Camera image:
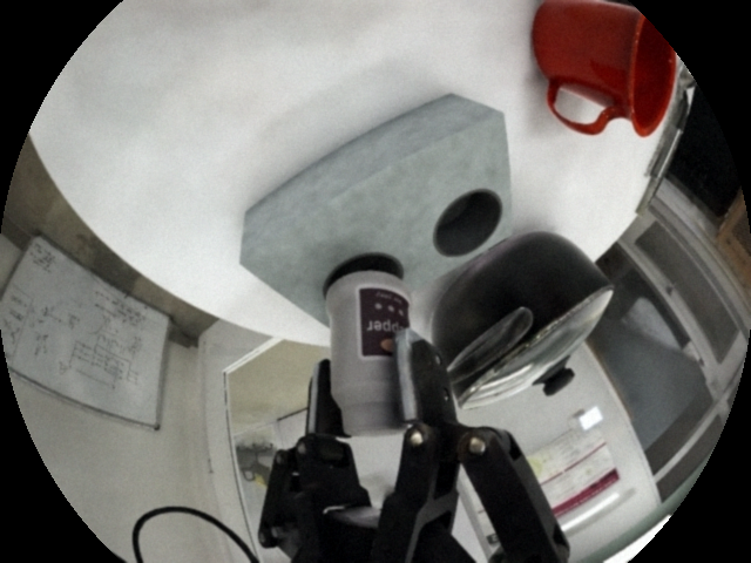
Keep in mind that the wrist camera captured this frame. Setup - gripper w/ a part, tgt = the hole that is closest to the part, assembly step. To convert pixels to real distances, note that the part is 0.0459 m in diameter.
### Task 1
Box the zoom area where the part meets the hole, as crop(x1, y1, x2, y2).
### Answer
crop(210, 200, 510, 500)
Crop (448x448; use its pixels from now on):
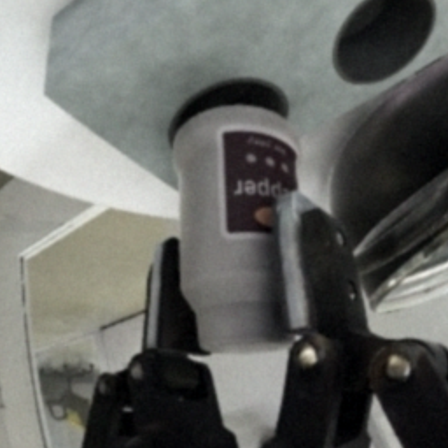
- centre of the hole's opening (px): [230, 126]
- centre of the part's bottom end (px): [236, 147]
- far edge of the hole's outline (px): [242, 156]
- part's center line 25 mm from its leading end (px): [238, 208]
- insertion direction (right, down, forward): [-0.31, -0.72, 0.62]
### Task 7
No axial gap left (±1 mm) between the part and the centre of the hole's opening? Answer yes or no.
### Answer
no
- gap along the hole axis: 1.59 cm
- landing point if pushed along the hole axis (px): [224, 115]
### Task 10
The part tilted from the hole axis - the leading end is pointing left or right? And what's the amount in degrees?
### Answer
15 degrees right
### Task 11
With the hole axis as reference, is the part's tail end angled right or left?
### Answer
left
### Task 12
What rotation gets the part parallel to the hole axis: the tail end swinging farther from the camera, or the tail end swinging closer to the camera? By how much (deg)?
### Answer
4 degrees farther
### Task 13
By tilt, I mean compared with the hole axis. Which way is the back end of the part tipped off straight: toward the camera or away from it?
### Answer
The back end is tipped toward the camera.
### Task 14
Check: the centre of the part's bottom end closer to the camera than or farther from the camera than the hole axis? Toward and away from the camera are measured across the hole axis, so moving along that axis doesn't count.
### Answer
closer
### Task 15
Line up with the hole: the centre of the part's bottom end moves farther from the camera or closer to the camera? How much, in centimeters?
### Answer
0.75 cm farther
